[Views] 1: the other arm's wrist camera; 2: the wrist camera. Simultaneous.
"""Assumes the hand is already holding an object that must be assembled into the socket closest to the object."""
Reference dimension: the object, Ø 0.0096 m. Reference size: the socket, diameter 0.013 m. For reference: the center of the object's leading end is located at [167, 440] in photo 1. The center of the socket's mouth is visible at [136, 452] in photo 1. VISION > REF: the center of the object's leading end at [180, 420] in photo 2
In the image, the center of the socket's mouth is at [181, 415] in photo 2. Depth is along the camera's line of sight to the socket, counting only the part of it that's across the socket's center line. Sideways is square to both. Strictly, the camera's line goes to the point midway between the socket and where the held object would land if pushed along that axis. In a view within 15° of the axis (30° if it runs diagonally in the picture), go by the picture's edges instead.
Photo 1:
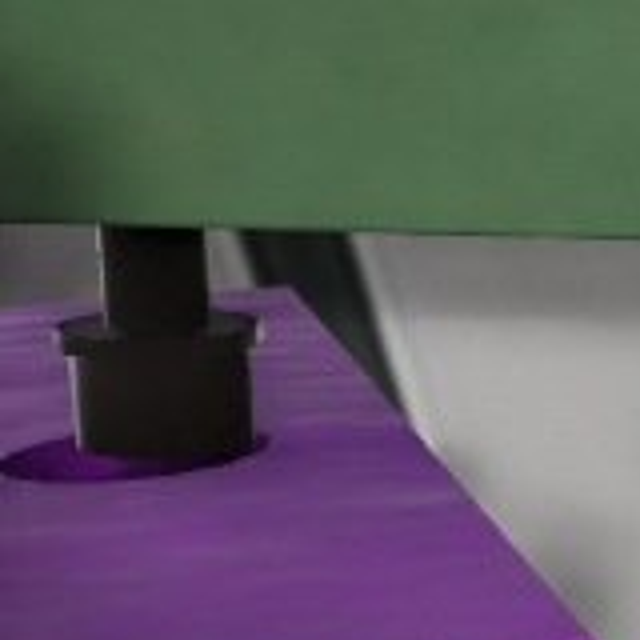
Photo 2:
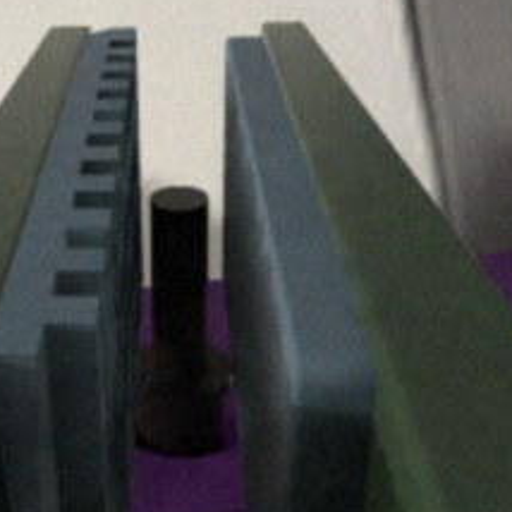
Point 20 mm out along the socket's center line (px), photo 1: [83, 48]
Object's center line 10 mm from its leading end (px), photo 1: [153, 243]
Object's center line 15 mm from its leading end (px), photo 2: [179, 281]
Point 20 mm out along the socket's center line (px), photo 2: [182, 223]
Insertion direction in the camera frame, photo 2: [0.02, 0.94, 0.35]
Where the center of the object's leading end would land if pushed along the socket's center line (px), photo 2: [180, 425]
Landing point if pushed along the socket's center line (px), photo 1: [169, 450]
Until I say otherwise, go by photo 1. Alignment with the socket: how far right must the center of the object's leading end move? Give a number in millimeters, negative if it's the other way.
-1.5
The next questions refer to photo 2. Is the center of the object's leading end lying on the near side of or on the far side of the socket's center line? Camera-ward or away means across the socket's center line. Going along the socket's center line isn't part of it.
Near side
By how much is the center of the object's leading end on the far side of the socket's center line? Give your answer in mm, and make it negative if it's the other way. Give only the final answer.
-1.6
